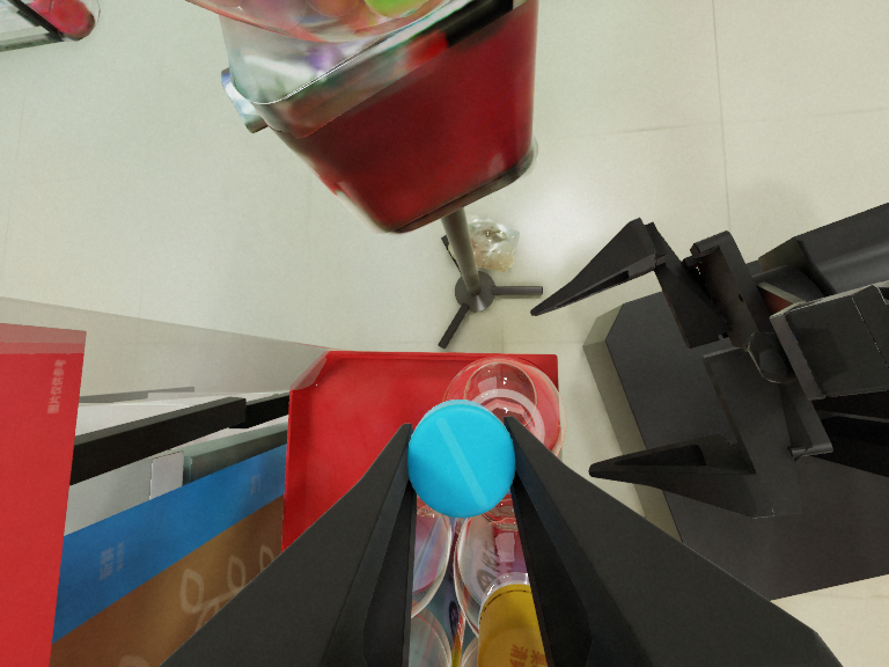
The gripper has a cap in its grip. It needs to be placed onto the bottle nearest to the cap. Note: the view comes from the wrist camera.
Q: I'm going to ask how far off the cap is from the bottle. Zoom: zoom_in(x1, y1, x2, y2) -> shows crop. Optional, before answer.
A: zoom_in(310, 320, 600, 610)
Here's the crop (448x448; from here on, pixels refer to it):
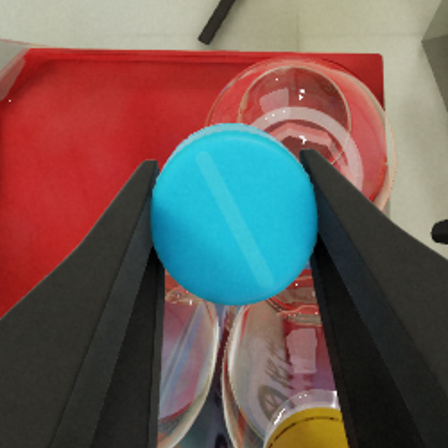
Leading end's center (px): (231, 196)
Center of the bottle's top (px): (297, 186)
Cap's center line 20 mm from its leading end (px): (234, 217)
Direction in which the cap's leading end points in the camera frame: [0.02, 0.14, 0.99]
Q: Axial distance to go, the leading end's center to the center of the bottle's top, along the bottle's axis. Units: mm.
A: Unclear when looking along the axis: about 3 to 17 mm. A side view would settle it.
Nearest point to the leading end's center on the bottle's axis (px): (297, 192)
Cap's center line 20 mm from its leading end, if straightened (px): (218, 221)
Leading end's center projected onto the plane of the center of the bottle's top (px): (234, 190)
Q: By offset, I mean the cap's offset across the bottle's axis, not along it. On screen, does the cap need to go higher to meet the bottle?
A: Yes
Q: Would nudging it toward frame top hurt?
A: No
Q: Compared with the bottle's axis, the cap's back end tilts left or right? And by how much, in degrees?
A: Right, 7.5°
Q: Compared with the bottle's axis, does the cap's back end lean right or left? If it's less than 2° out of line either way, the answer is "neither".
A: Right
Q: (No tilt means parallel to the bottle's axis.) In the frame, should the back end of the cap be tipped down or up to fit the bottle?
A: down
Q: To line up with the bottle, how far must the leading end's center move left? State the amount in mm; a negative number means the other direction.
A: -13
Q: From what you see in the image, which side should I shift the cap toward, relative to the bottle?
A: The right
